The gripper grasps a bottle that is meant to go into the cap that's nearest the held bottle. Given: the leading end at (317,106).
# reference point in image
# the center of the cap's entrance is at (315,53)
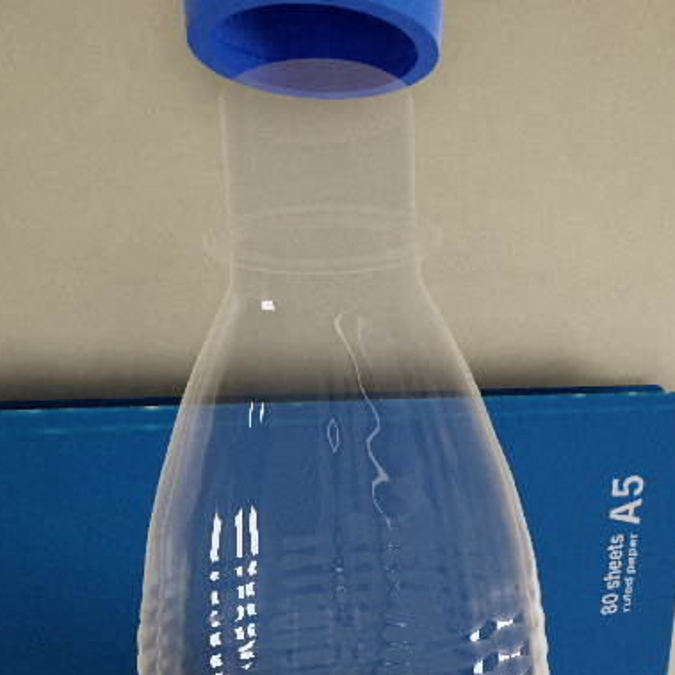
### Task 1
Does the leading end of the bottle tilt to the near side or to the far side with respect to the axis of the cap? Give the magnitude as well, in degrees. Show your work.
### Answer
Leading end at (317,106)
50 mm back along its center line: (337,487)
If it were straight, that would be at (319,484)
The difference has a component of 4.6 px to the near side
At about 1.13 px/mm, that's 4.6 / 1.13 = 4.1 mm
Its back end leans asin(4.1 / 50) = 5° that way, so its leading end points to the far side
=> far side, 5 degrees
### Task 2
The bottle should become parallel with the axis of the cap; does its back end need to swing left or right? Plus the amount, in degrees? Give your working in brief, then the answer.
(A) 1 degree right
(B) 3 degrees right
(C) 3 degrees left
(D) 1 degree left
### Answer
Leading end at (317,106)
50 mm back along its center line: (337,487)
If it were straight, that would be at (319,484)
The difference has a component of 18.0 px right
At about 6.75 px/mm, that's 18.0 / 6.75 = 2.7 mm
Its back end leans asin(2.7 / 50) = 3° that way, so its leading end points left
=> C
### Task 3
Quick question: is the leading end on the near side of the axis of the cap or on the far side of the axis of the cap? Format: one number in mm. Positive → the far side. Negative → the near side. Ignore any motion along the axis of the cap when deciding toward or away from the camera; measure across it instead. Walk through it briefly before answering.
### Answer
Leading end at (317,106), cap at (315,53)
Gap along the axis ≈ 5.2 mm
Pushed straight in, it lands at (317,60)
Its miss has a component of 6.9 px to the far side
Scale that way ≈ 3.25 px/mm
Offset = 6.9 / 3.25 = 2.1 mm
=> 2.1
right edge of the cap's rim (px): (417,60)
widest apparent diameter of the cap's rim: 210 px
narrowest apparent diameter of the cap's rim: 88 px
